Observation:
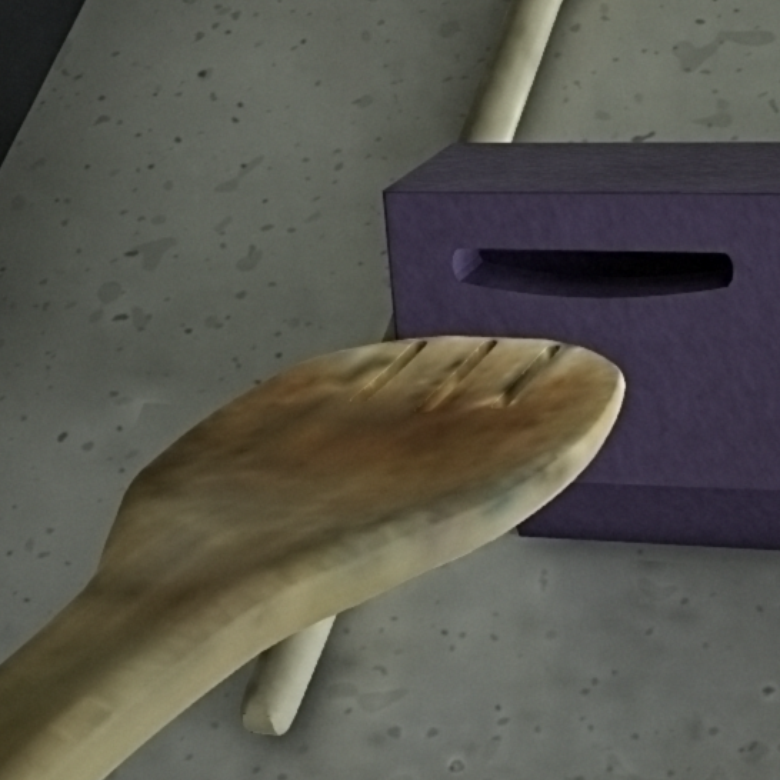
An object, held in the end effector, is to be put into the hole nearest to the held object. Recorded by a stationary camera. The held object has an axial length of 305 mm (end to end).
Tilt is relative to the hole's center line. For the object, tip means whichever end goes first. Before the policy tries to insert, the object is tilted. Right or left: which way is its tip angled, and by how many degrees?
Right, 2 degrees
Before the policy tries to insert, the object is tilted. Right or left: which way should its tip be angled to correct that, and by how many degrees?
Left, 2 degrees
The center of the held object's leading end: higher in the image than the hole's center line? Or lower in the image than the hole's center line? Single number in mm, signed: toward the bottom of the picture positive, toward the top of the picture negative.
-1
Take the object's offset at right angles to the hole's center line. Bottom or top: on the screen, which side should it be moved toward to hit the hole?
bottom
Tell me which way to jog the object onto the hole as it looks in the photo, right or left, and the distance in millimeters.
Right, 1 millimeter
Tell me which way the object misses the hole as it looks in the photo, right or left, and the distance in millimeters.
Left, 1 millimeter
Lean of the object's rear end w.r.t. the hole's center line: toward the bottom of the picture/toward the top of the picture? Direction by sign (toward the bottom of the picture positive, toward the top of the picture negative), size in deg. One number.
1
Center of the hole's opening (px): [590, 274]
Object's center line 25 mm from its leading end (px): [436, 401]
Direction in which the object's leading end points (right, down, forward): [0.33, -0.30, 0.90]
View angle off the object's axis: 27 degrees
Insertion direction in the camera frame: [0.30, -0.29, 0.91]
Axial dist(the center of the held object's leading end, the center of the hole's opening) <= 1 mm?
No
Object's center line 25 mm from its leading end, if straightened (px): [441, 399]
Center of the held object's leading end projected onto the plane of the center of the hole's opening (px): [584, 265]
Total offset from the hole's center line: 2 mm
